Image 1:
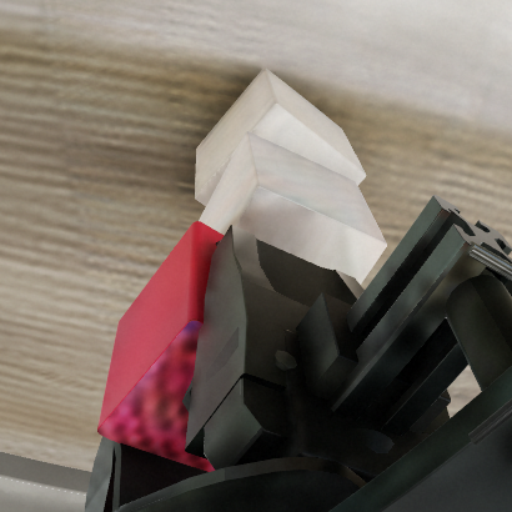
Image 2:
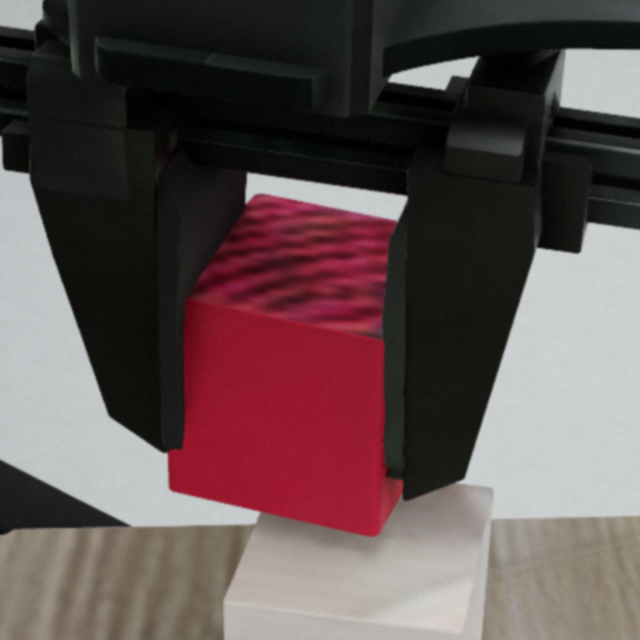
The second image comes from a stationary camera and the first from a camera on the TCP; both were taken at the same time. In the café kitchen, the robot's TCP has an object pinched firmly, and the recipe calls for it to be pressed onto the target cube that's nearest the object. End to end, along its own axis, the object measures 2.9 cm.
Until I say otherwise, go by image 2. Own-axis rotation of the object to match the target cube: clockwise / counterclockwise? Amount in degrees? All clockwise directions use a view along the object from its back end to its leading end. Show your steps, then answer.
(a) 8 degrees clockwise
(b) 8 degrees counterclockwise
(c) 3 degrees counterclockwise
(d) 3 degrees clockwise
Across its leading end, its midline runs from (213, 429) to (413, 473)
Matched to the target cube, that would run from (207, 438) to (417, 464)
So it's rolled about 8° clockwise
Final answer: b
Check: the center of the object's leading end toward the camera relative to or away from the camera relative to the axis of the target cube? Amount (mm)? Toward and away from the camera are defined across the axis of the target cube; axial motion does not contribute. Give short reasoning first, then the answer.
Image 2: leading end at (312, 451), target cube at (366, 538)
Image 1: leading end at (217, 309), target cube at (288, 278)
Let g be the gap along the axis, d the offset away from image 2's camera, and s the offset to the right in image 2
s ≈ -7.3 mm
In image 2 it looks 11.6 mm out along the axis: 0.77 g + 0.64 d + 0.01 s = 11.6
In image 1 it looks -14.6 mm across the axis (right is positive): -0.89 d + 0.46 s = -14.6
Solving: g = 4.7 mm, d = 12.6 mm
Final answer: Away, 12.6 mm
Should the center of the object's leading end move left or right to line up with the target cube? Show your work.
Leading end at (312, 451), target cube at (366, 538)
Gap along the axis ≈ 4.7 mm
Pushed straight on, it lands at (312, 479)
Its miss has a component of 55.4 px left
Scale that way ≈ 7.63 px/mm
Offset = 55.4 / 7.63 = 7.3 mm
Final answer: Right
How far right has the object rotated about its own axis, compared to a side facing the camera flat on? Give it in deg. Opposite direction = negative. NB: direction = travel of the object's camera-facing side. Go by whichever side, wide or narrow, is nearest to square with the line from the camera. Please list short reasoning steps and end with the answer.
Across its leading end, its midline runs from (213, 429) to (413, 473)
Square to the camera, that would run from (203, 451) to (419, 450)
So it's rolled about 21° left
Final answer: -21
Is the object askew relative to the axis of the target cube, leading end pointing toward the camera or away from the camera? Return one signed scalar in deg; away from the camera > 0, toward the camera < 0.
0
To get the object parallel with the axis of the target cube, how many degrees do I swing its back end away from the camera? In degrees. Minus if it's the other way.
0
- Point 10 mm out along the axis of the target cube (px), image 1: (294, 308)
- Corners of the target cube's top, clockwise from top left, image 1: (257, 185), (390, 246), (312, 354), (188, 308)
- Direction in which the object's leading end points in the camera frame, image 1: [0.03, -0.50, 0.87]
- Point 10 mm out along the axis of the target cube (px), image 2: (368, 477)
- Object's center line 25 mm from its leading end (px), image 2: (315, 292)
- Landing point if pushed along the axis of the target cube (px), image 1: (216, 295)
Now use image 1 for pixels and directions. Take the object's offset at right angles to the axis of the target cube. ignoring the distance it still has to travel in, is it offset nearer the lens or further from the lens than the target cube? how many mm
further from the lens, 2.1 mm
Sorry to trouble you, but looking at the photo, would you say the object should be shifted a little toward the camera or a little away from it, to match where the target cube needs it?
toward
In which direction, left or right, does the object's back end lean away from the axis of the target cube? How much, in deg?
0 degrees
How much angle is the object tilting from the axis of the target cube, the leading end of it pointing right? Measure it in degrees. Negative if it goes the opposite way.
0
